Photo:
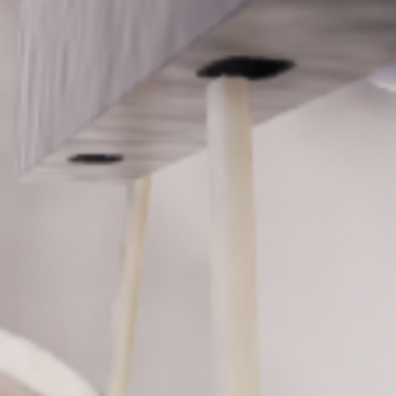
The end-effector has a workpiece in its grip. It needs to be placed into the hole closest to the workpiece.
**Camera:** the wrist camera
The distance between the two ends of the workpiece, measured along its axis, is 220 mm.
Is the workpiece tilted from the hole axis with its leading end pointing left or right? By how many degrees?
1 degree left
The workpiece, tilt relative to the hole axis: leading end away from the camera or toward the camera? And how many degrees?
3 degrees away
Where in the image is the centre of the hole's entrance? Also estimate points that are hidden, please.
[245, 69]
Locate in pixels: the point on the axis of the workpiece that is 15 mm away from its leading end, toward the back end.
[231, 218]
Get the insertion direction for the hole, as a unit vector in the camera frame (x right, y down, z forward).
[0.00, -0.99, 0.12]
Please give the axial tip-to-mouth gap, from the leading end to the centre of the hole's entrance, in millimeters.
1.8
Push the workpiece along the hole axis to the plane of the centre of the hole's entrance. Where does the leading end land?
[226, 65]
